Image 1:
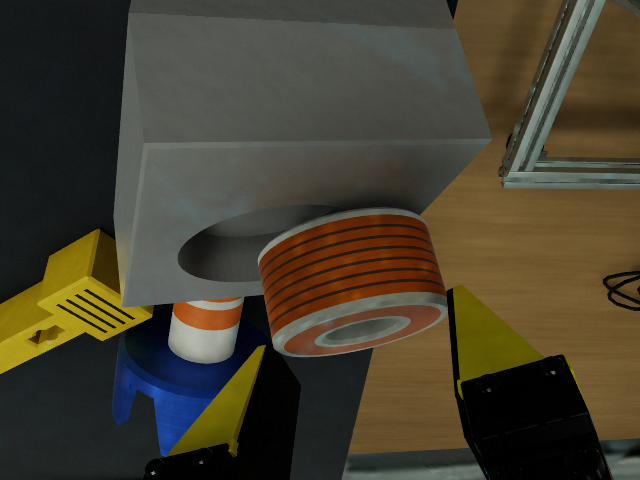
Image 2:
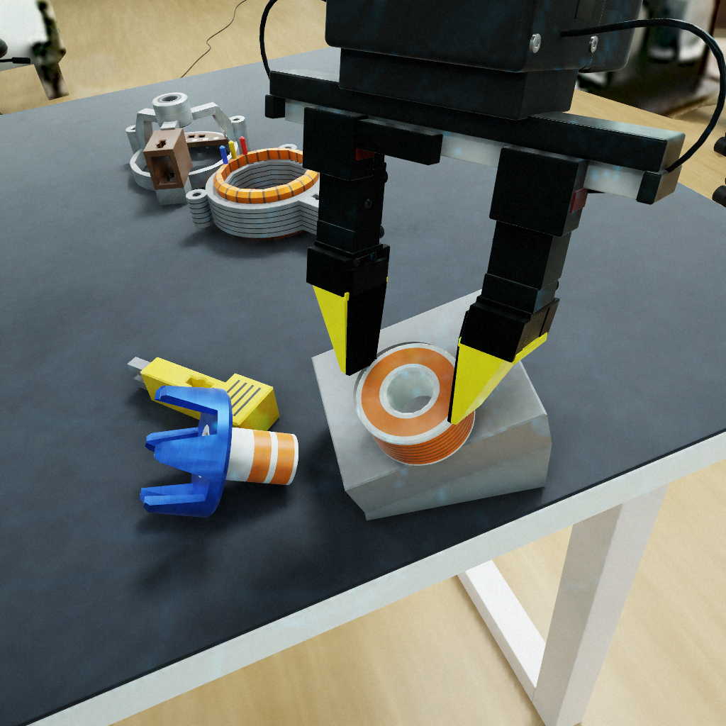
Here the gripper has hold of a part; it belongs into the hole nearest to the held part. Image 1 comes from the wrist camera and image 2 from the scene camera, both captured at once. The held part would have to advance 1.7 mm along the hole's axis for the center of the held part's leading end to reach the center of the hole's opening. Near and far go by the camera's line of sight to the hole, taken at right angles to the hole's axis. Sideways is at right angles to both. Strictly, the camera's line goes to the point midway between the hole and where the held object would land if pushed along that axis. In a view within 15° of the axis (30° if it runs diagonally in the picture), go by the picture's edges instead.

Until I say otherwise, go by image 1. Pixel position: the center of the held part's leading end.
(342, 244)
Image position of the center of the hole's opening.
(273, 247)
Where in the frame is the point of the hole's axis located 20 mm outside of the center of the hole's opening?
(287, 323)
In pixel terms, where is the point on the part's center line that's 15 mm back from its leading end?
(355, 299)
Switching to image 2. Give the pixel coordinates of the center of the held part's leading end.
(422, 416)
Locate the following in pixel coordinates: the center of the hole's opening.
(405, 388)
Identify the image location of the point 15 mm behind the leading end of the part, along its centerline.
(414, 400)
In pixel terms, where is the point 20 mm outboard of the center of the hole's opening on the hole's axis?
(393, 364)
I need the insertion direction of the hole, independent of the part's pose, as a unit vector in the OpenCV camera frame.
[0.30, 0.51, 0.81]
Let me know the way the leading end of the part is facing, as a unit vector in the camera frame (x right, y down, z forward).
[0.30, 0.50, 0.81]
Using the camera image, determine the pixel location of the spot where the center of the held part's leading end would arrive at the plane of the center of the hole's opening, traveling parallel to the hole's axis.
(423, 418)
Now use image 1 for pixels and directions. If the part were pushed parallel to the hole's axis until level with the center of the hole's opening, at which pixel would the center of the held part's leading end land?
(340, 238)
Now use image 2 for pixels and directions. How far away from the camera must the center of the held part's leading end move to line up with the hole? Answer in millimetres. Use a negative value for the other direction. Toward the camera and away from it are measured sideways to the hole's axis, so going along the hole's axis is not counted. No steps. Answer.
17
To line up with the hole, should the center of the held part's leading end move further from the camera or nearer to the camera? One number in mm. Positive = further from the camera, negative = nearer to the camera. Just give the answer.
17
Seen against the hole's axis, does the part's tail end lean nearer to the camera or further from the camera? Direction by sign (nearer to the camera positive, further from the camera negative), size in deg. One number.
1
